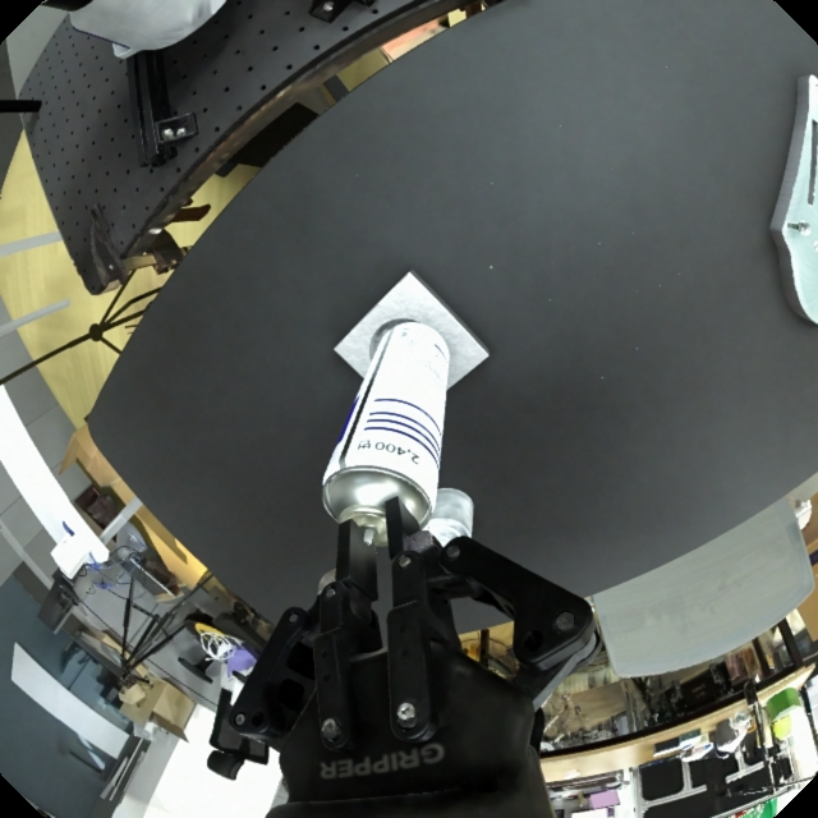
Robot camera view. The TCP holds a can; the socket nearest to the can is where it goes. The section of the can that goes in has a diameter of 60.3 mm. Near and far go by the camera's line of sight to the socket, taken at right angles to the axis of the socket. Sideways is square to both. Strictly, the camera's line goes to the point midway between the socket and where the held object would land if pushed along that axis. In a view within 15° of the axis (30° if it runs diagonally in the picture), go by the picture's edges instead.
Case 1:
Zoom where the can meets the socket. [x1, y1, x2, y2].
[240, 210, 610, 580]
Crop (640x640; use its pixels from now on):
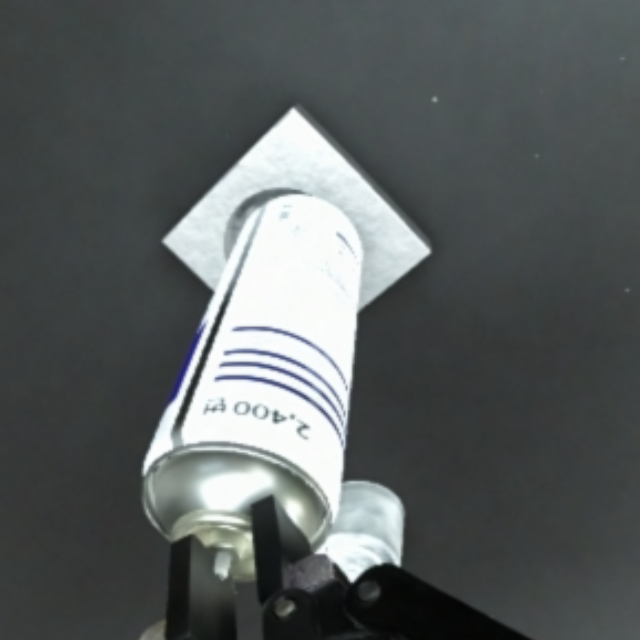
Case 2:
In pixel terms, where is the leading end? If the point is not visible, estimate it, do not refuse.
[300, 247]
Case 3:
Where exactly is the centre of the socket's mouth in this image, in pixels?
[283, 248]
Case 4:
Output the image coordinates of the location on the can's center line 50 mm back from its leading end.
[287, 301]
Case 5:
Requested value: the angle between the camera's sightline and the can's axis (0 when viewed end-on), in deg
29 degrees
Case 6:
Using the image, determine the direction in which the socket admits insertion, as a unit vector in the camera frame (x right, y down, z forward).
[0.17, -0.46, 0.87]
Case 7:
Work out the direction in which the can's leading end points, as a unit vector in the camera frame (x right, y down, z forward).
[0.13, -0.59, 0.80]
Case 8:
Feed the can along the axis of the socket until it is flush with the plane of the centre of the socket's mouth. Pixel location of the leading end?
[304, 240]
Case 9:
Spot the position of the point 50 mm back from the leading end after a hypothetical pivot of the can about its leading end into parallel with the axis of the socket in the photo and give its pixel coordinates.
[282, 285]
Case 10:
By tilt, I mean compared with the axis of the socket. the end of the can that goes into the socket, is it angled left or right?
left
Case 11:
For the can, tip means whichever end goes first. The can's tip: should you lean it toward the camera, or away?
away
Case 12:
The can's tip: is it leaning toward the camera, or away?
toward
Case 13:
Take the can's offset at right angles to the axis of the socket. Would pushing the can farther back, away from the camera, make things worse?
No
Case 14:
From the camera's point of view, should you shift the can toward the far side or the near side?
The far side
